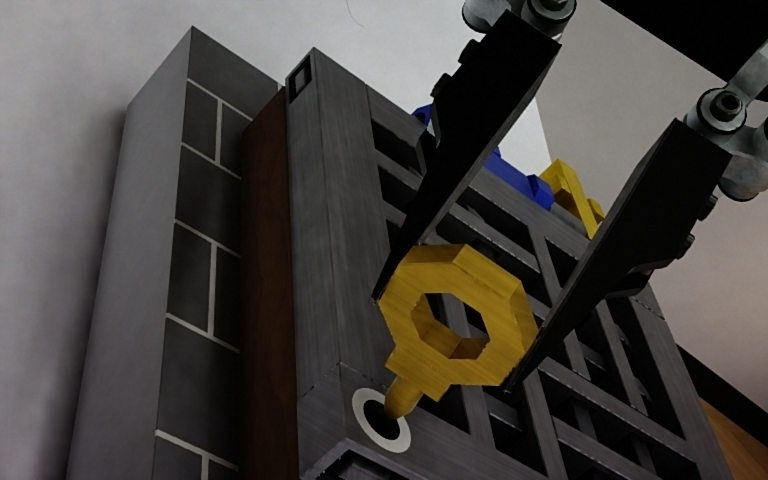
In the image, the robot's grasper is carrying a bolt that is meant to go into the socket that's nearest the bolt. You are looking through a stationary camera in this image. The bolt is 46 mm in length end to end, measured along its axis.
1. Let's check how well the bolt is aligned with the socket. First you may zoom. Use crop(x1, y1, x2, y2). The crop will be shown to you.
crop(360, 280, 550, 470)
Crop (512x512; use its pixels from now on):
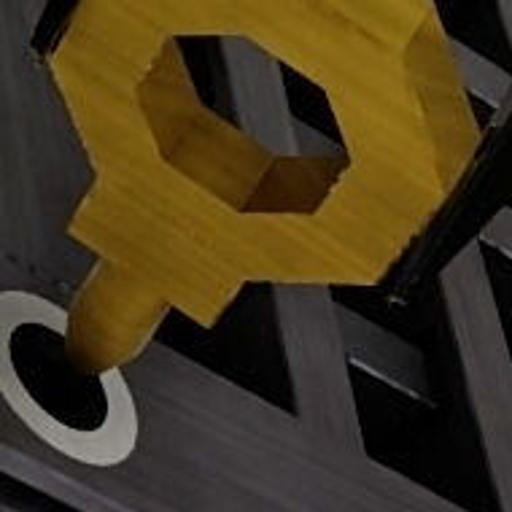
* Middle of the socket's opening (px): (58, 376)
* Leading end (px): (87, 354)
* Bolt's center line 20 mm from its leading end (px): (189, 203)
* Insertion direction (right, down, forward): [-0.65, 0.63, 0.42]
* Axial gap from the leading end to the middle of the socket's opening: 3.0 mm
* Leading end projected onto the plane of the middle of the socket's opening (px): (60, 377)
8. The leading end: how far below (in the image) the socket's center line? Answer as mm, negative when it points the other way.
+0.2
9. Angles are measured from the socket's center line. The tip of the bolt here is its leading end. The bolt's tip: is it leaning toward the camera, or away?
away
